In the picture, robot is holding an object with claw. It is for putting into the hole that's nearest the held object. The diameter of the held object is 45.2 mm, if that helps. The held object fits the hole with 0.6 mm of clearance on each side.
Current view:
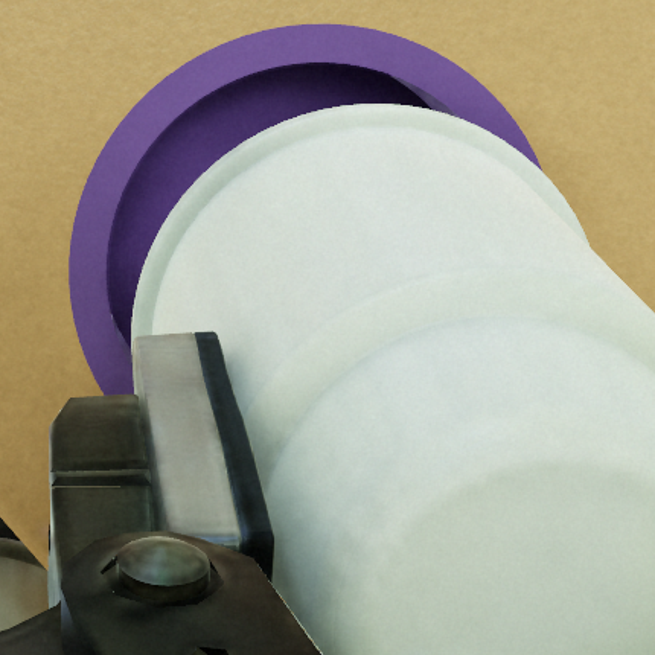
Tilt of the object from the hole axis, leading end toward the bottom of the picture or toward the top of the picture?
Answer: up
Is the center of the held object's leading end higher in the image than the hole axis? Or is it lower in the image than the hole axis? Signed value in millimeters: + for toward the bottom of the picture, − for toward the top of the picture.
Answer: 0.6
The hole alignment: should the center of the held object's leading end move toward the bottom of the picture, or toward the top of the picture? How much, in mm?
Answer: up, 0.6 mm
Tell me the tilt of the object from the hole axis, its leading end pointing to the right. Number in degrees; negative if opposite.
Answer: 0
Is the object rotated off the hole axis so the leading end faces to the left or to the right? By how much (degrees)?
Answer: 0°
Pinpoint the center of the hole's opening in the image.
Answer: [312, 269]
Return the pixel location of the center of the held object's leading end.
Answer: [361, 329]
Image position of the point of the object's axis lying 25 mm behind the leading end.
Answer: [411, 411]
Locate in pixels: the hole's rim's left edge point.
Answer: [106, 268]
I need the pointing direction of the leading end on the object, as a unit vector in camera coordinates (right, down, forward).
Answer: [0.02, -0.28, 0.96]
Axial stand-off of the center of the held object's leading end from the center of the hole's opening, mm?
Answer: Unclear from nearly end-on: probably 19 to 44 mm. A side view would settle it.
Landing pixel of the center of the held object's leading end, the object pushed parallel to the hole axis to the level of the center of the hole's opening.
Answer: [313, 274]
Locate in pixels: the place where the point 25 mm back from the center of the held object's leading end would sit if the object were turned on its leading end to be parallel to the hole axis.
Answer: [411, 387]
